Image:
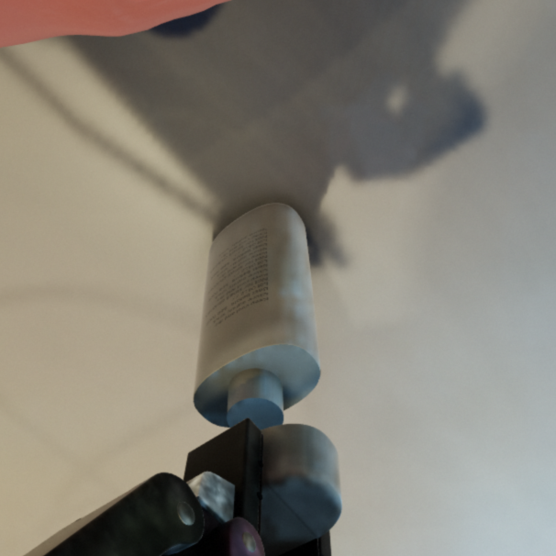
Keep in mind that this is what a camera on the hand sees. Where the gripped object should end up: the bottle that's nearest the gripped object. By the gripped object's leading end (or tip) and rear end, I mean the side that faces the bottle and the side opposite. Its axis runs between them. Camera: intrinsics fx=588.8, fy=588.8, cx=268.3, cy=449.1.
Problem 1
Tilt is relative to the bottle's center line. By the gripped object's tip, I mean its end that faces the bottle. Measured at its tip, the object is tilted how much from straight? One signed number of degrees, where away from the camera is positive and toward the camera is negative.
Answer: +8°

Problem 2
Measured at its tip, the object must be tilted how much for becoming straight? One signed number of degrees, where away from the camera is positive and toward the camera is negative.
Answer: -8°

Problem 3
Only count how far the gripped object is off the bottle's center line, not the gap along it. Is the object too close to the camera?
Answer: Yes.

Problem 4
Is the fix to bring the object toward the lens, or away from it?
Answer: Away from the lens, 2 mm.

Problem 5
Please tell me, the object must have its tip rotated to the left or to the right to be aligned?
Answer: To the left.

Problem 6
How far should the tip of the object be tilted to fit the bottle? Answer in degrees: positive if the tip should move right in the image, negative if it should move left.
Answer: -3°

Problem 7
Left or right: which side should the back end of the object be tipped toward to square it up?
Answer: Right

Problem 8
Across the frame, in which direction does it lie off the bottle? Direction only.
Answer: right
